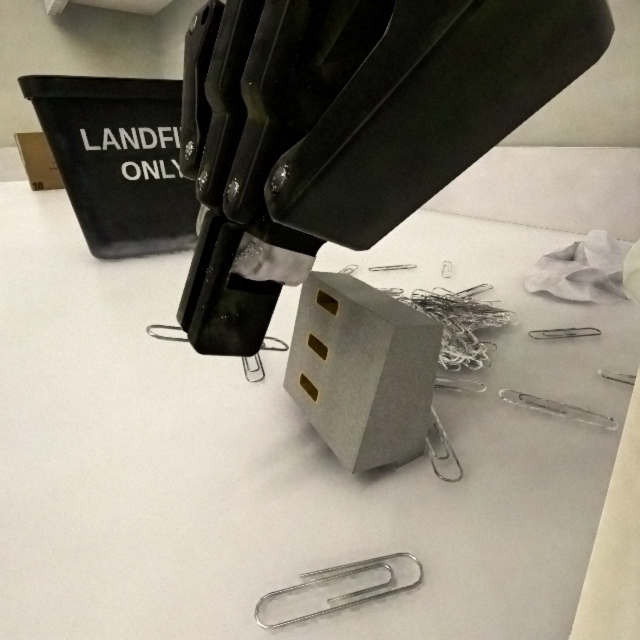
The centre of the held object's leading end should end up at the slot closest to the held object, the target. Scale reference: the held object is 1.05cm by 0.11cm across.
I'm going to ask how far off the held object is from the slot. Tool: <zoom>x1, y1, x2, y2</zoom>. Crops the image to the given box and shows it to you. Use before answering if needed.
<zoom>240, 280, 360, 400</zoom>
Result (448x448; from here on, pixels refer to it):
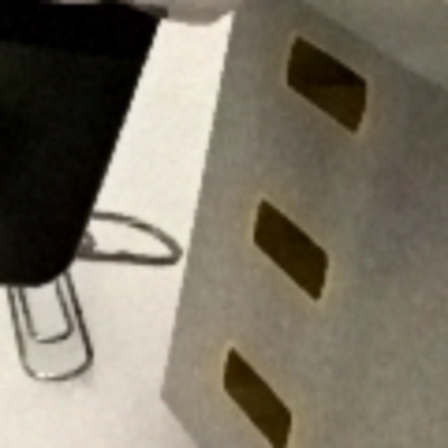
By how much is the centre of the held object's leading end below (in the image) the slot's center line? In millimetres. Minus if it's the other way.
-1.2
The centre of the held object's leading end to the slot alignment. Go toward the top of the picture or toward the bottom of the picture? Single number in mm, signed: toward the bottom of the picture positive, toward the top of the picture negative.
1.2
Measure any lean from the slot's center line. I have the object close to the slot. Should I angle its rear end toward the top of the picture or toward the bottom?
Bottom
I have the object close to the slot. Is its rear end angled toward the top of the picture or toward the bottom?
Top
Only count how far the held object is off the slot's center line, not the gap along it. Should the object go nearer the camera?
No
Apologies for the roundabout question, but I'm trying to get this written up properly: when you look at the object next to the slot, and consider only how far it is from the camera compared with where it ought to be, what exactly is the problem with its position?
It's too close to the camera
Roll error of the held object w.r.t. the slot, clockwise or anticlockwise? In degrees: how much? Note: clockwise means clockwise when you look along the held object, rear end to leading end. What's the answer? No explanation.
1° clockwise
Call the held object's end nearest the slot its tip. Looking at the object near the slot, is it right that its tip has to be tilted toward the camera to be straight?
Yes
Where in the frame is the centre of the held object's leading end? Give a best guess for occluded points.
(174, 242)
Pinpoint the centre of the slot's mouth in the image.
(289, 247)
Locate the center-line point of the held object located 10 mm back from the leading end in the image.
(90, 234)
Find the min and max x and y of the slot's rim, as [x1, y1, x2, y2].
[251, 194, 330, 305]
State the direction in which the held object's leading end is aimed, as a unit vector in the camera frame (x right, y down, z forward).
[0.73, 0.12, 0.67]
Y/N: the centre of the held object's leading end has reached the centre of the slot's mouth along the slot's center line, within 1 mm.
No
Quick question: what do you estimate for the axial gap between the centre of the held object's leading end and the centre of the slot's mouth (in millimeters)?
15.9
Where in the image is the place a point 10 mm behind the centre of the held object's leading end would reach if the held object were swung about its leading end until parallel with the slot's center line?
(80, 247)
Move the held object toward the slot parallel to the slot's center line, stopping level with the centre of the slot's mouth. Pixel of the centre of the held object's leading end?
(311, 235)
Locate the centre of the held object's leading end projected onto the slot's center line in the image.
(155, 255)
